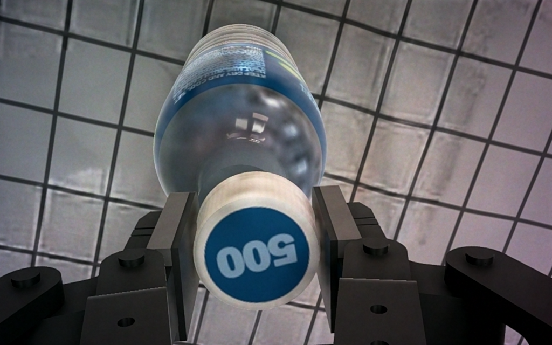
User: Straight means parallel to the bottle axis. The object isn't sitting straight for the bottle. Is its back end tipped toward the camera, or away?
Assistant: Toward
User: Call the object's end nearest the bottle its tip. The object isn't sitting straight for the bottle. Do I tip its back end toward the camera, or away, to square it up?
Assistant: Away
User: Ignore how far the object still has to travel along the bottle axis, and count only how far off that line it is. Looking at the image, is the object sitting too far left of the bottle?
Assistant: No
